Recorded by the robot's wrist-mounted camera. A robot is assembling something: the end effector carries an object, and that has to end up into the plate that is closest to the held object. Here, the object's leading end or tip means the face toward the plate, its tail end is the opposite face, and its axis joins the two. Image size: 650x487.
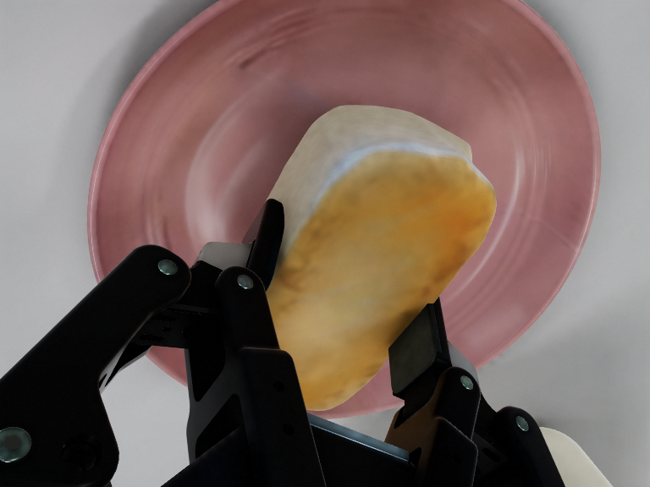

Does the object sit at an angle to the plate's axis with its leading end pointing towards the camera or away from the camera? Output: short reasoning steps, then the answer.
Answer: If it were straight, the object would be seen about 33° from end-on
It's seen about 37° from end-on
Its tail end leans 37 - 33 = 4° away from the camera, so its leading end points towards the camera
Final answer: Towards

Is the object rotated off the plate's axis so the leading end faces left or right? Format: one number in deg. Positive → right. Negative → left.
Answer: -1

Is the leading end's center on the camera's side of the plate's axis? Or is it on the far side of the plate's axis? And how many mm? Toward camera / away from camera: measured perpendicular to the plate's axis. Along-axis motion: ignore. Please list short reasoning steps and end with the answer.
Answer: Leading end at [328, 237], plate at [362, 245]
Gap along the axis ≈ 6.6 mm
Pushed straight in, it lands at [325, 228]
Its miss has a component of 30.3 px towards the camera
Scale that way ≈ 2.17 px/mm
Offset = 30.3 / 2.17 = 14.0 mm
Final answer: Camera's side, 14.0 mm
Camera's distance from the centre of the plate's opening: 20.6 cm
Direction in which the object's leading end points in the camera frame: [-0.22, -0.57, 0.79]
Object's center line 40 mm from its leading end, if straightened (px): [352, 304]
